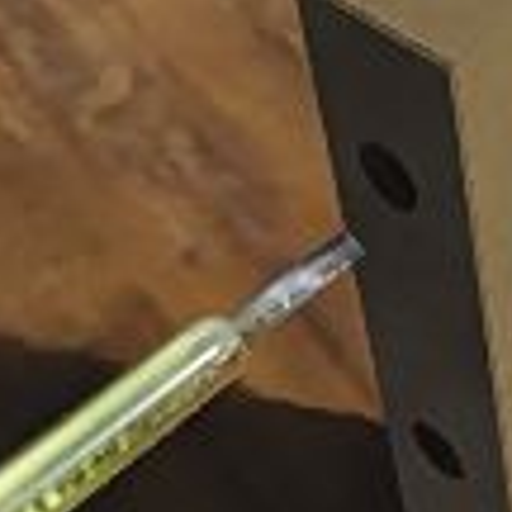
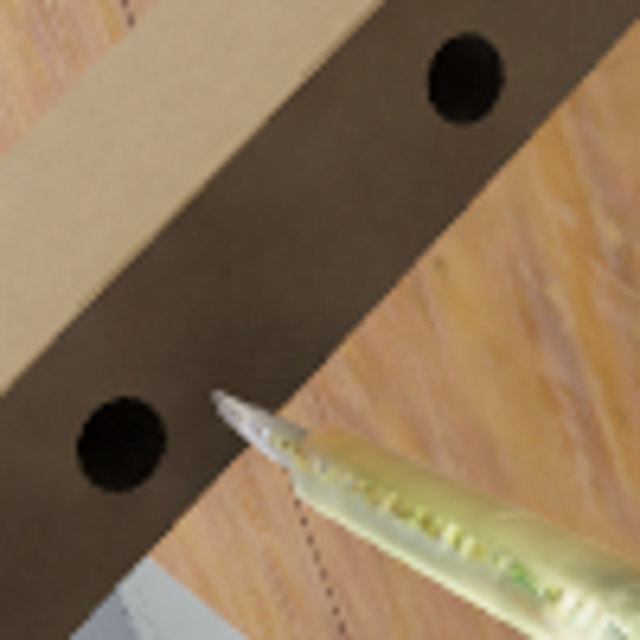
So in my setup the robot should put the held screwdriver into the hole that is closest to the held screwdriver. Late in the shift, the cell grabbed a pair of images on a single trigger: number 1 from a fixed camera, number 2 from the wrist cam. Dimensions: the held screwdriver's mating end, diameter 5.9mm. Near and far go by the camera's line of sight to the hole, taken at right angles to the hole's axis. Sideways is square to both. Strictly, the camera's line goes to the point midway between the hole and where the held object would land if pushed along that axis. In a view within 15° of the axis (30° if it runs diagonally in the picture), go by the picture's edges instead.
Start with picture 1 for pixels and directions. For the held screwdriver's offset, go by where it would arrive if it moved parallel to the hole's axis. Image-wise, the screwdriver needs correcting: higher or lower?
Higher
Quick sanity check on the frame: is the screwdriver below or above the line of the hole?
Below
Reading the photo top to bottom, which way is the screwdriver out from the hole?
Toward the bottom
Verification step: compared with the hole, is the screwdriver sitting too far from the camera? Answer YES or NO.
YES
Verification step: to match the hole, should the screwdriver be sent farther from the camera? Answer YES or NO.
NO
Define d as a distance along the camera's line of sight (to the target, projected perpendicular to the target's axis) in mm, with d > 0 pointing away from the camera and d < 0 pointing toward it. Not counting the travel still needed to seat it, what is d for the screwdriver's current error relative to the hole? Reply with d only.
7
